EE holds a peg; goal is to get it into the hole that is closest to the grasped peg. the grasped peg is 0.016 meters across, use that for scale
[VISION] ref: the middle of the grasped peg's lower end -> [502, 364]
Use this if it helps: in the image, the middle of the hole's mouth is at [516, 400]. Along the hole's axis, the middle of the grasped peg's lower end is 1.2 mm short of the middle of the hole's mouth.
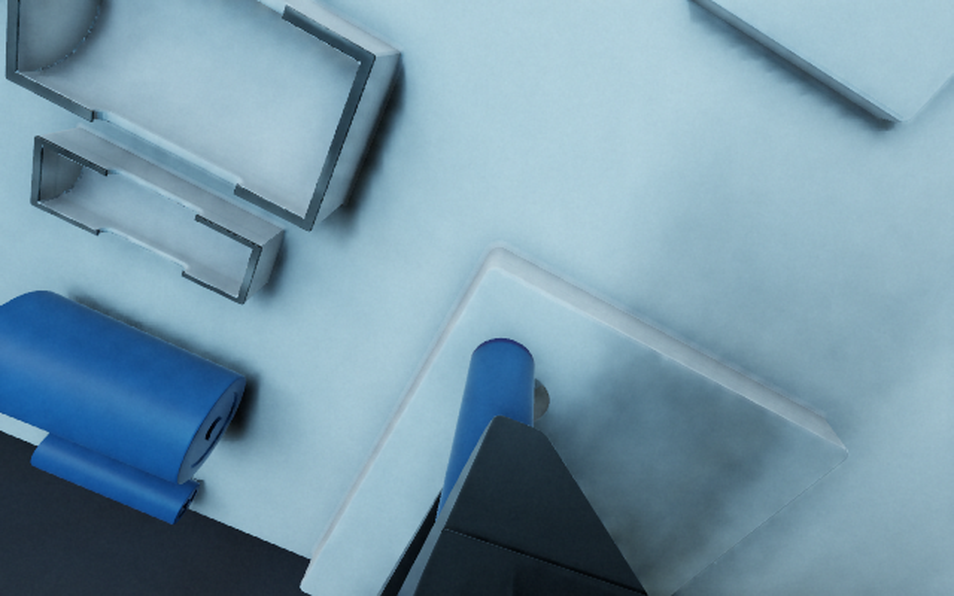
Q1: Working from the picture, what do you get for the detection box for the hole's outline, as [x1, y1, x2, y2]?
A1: [485, 374, 548, 424]
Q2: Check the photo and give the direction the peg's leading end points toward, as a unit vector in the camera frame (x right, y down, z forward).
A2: [0.11, -0.47, 0.87]
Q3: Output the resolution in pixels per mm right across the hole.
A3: 3.8
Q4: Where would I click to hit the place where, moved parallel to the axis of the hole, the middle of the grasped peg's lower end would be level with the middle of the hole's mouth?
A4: [502, 361]
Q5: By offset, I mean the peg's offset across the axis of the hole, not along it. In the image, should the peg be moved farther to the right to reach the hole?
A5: Yes
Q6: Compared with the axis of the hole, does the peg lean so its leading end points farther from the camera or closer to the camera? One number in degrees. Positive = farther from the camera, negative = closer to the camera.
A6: -1
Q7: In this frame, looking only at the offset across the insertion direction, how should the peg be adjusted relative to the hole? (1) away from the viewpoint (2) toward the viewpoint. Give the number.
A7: 1
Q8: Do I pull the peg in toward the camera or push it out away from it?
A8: Push it out away from the camera, 11.8 mm.
